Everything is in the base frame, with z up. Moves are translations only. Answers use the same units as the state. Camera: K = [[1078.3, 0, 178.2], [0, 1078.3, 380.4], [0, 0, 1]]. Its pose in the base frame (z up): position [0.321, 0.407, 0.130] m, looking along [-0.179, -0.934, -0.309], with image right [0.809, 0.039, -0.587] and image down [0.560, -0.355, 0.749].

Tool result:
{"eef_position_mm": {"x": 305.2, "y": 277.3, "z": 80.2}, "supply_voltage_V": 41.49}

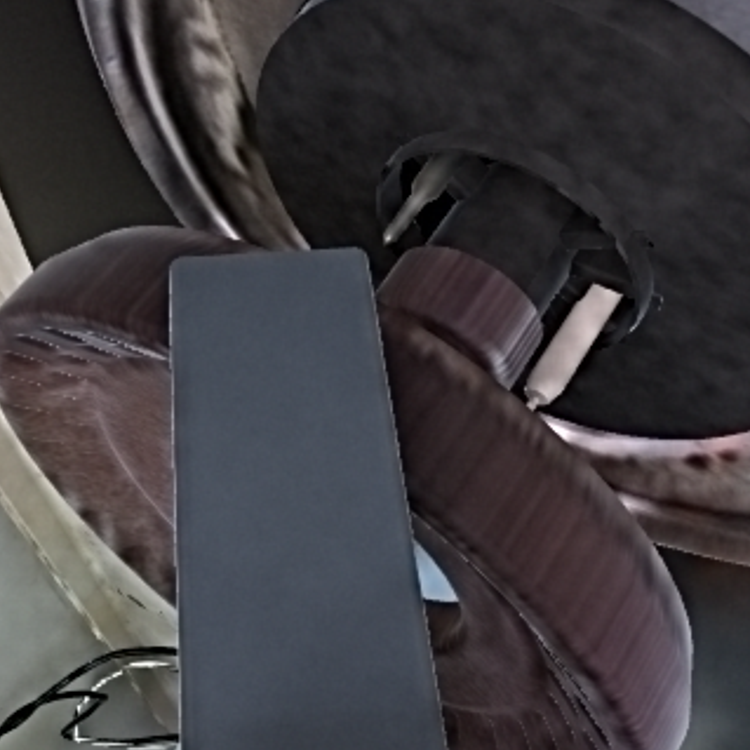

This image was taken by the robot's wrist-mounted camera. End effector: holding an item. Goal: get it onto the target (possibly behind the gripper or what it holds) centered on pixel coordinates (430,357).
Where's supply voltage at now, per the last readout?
41.49 V

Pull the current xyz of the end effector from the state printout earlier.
{"x": 305.2, "y": 277.3, "z": 80.2}

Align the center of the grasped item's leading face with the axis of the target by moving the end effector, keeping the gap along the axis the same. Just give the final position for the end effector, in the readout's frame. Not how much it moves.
{"x": 305.2, "y": 277.5, "z": 80.2}

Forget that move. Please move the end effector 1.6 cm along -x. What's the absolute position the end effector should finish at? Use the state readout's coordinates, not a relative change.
{"x": 289.2, "y": 277.3, "z": 80.2}
